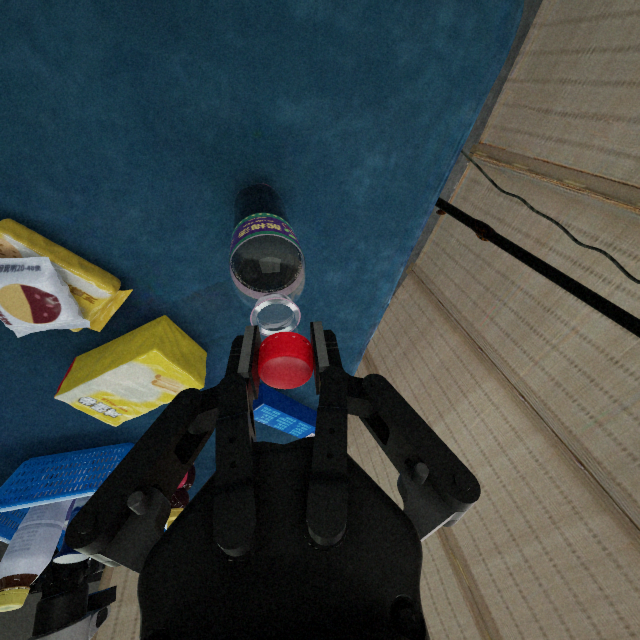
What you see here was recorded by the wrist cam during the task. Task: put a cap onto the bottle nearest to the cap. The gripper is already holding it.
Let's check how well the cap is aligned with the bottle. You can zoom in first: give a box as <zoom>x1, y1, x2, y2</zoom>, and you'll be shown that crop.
<zoom>240, 300, 340, 400</zoom>
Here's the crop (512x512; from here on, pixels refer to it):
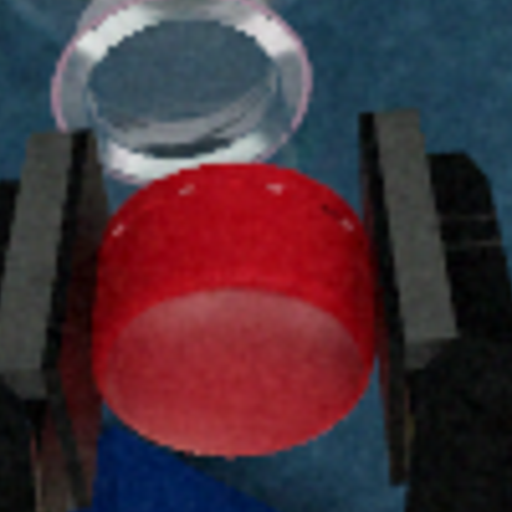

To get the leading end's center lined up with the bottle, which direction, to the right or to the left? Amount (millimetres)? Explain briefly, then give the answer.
Leading end at (236, 261), bottle at (196, 180)
Gap along the axis ≈ 14.0 mm
Pushed straight on, it lands at (221, 178)
Its miss has a component of 24.8 px to the right
Scale that way ≈ 8.36 px/mm
Offset = 24.8 / 8.36 = 3.0 mm
So: Left, 3.0 mm

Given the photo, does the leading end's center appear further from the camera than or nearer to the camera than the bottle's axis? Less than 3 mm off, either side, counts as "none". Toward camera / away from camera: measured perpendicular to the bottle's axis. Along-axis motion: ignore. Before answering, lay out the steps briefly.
Leading end at (236, 261), bottle at (196, 180)
Gap along the axis ≈ 14.0 mm
Pushed straight on, it lands at (221, 178)
Its miss has a component of 1.9 px further from the camera
Scale that way ≈ 6.06 px/mm
Offset = 1.9 / 6.06 = 0.3 mm
So: none

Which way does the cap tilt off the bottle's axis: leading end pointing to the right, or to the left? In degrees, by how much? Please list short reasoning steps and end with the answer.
Leading end at (236, 261)
10 mm back along its center line: (235, 327)
If it were straight, that would be at (247, 326)
The difference has a component of 12.4 px to the left
At about 9.29 px/mm, that's 12.4 / 9.29 = 1.3 mm
Its tail end leans asin(1.3 / 10) = 7° that way, so its leading end points to the right
So: Right, 7°

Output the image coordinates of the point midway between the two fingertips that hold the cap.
(233, 215)

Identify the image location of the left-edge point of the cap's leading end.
(101, 272)

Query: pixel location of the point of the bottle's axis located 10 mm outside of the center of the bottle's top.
(205, 239)

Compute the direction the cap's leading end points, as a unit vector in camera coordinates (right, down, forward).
[-0.08, -0.63, 0.77]

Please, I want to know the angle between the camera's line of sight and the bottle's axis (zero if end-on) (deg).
43°
